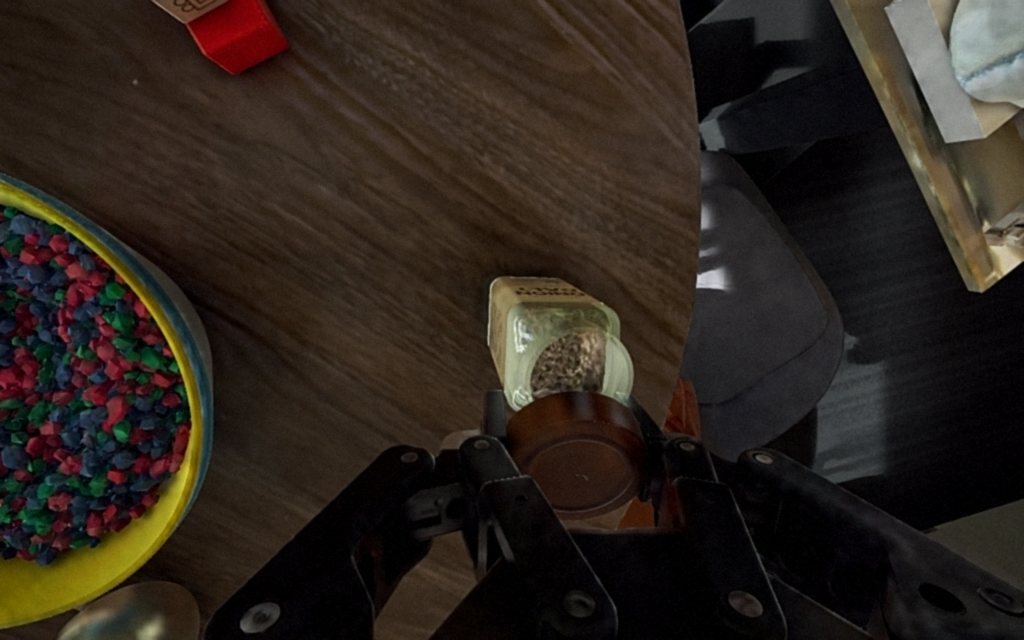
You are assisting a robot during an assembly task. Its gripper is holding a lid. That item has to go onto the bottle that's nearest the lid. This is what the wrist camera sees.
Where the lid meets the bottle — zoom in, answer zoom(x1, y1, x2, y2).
zoom(380, 220, 720, 560)
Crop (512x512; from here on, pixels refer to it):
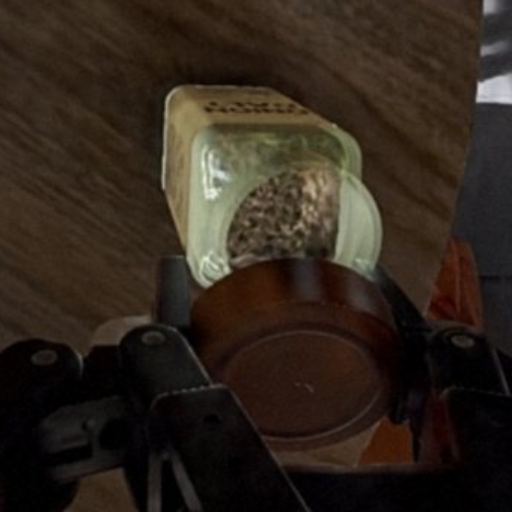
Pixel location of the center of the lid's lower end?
[286, 338]
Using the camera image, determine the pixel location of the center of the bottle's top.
[301, 242]
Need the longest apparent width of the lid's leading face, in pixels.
213
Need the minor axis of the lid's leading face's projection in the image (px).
149
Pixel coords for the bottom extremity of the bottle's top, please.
[298, 321]
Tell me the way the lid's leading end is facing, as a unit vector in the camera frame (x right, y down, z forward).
[-0.04, -0.53, 0.85]
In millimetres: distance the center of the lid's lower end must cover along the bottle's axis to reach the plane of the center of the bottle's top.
13.7 mm
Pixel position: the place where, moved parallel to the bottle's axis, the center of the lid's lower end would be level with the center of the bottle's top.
[270, 308]
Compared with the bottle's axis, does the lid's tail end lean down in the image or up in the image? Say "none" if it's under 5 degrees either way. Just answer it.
down
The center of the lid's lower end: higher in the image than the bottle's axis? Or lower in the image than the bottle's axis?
lower
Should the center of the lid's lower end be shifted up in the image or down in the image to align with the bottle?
up
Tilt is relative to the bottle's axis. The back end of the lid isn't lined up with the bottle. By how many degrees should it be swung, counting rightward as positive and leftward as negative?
+5.7°
